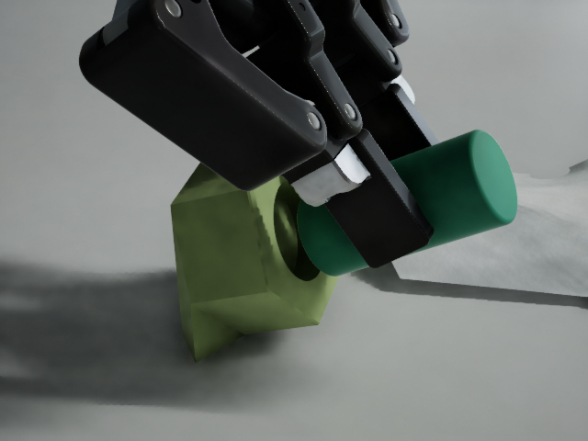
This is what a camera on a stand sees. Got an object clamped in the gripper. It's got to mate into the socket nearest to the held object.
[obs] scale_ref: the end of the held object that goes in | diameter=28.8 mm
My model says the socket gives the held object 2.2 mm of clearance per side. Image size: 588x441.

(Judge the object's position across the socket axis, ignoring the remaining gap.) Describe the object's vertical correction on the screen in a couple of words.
Move it up
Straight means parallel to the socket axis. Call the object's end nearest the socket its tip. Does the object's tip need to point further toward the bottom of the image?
No
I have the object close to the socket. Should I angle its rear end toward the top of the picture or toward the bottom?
Bottom
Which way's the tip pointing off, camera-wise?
Away from the camera.
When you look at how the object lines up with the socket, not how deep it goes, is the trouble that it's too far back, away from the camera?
Yes
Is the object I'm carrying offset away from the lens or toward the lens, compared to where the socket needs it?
It's offset away from the lens.
